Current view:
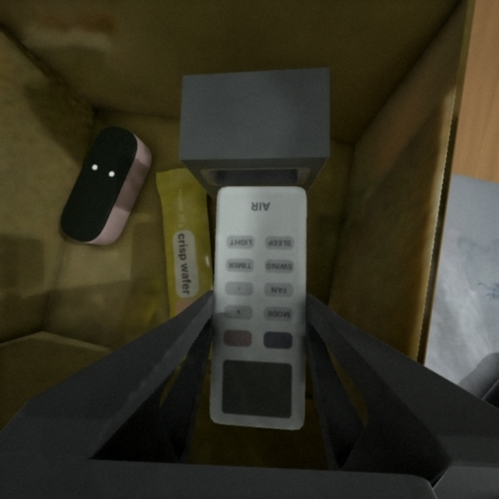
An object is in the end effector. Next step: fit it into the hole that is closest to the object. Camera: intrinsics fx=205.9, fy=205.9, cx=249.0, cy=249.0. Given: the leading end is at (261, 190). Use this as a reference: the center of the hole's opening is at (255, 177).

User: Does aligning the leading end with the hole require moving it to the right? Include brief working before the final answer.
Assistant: Leading end at (261, 190), hole at (255, 177)
Gap along the axis ≈ 8.3 mm
Pushed straight in, it lands at (261, 175)
Its miss has a component of 6.6 px to the right
Scale that way ≈ 1.78 px/mm
Offset = 6.6 / 1.78 = 3.7 mm
Answer: No
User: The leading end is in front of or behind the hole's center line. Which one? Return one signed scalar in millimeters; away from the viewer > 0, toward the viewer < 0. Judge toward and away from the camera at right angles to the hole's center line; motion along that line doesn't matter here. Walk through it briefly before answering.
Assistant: Leading end at (261, 190), hole at (255, 177)
Gap along the axis ≈ 8.3 mm
Pushed straight in, it lands at (261, 175)
Its miss has a component of 2.1 px toward the viewer
Scale that way ≈ 0.75 px/mm
Offset = 2.1 / 0.75 = 2.8 mm
Answer: -2.8
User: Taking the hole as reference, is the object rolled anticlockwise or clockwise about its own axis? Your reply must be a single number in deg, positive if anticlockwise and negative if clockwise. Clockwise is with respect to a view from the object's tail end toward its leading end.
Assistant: -1
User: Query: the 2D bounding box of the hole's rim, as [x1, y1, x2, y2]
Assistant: [207, 168, 302, 184]
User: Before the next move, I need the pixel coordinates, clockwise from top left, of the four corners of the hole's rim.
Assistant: (207, 170), (302, 168), (297, 183), (216, 184)
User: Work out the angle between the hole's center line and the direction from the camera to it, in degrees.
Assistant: 67°
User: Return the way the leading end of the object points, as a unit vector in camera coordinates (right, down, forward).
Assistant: [0.02, -1.00, 0.06]
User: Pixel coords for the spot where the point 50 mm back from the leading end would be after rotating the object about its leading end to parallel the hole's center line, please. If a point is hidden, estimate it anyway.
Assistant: (259, 281)
